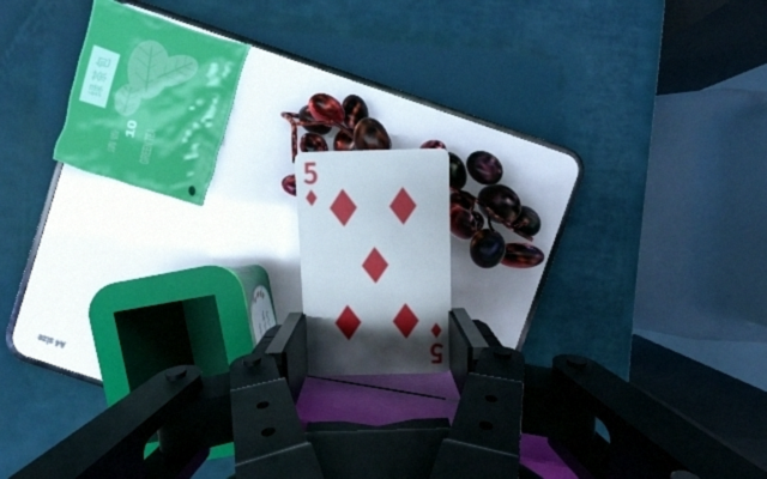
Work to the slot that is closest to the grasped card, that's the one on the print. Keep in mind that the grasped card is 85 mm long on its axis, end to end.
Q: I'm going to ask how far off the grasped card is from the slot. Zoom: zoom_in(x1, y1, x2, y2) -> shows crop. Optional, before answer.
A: zoom_in(220, 50, 620, 450)
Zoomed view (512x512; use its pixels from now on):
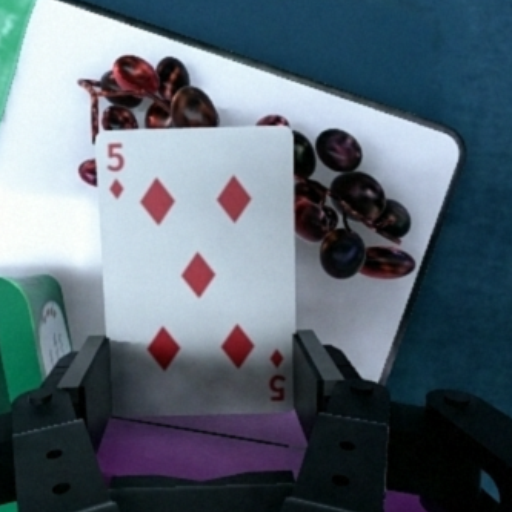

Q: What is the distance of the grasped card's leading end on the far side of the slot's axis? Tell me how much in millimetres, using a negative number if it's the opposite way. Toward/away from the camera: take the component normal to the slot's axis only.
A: -6.8

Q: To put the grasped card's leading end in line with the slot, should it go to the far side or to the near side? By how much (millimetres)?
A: 6.8 mm to the far side

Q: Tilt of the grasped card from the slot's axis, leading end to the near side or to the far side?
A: Far side

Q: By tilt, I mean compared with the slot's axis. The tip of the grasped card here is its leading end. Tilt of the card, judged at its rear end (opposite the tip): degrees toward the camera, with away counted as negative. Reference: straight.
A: 4°

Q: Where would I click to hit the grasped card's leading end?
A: (203, 414)

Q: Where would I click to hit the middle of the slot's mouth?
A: (200, 431)

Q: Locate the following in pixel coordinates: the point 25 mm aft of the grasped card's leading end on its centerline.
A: (200, 334)

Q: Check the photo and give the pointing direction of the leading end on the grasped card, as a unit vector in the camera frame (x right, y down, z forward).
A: [0.03, 0.99, 0.11]

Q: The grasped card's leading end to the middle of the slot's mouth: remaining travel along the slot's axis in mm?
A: 8.2 mm

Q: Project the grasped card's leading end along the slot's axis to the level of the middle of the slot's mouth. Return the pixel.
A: (199, 440)
